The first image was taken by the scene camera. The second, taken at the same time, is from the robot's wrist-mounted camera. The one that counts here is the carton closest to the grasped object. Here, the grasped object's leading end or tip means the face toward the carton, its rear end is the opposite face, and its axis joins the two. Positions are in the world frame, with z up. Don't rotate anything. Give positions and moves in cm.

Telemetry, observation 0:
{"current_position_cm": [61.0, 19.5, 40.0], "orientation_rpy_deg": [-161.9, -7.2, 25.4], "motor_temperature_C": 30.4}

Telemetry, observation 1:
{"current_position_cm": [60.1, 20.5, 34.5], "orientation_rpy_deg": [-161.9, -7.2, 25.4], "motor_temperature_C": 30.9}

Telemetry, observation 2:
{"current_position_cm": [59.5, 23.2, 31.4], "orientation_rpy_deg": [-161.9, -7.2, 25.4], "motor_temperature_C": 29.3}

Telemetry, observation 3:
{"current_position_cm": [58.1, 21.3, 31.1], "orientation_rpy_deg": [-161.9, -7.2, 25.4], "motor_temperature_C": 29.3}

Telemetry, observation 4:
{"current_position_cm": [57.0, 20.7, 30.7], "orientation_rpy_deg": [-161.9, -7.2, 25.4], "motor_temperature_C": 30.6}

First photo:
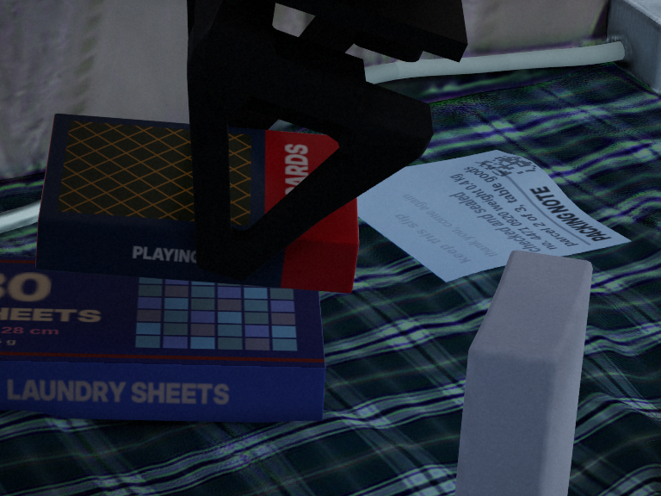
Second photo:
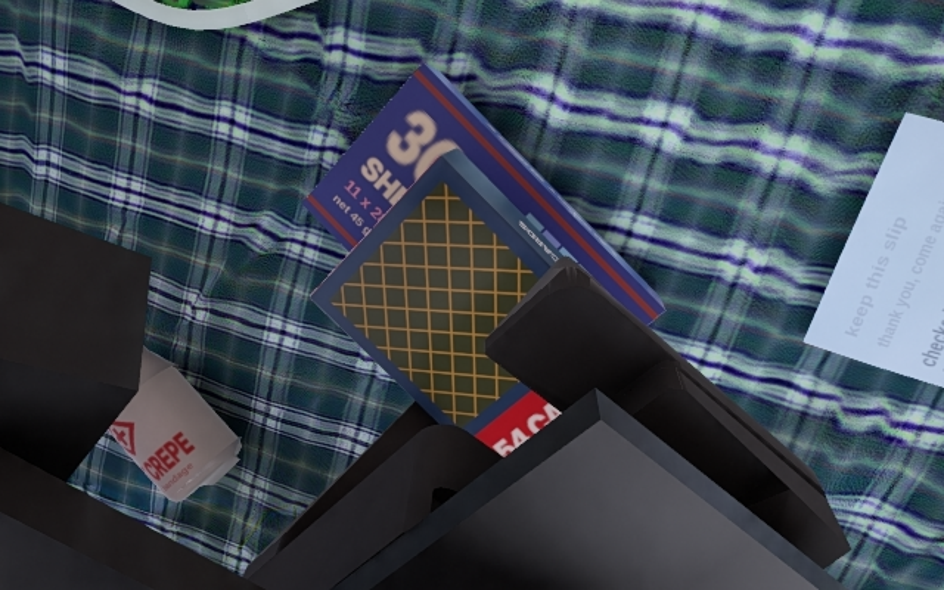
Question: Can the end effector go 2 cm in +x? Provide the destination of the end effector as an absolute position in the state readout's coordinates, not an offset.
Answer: [59.0, 20.7, 30.7]
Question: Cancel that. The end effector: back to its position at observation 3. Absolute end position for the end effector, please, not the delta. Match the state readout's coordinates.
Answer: [58.1, 21.3, 31.1]
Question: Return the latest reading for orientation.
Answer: [-161.9, -7.2, 25.4]
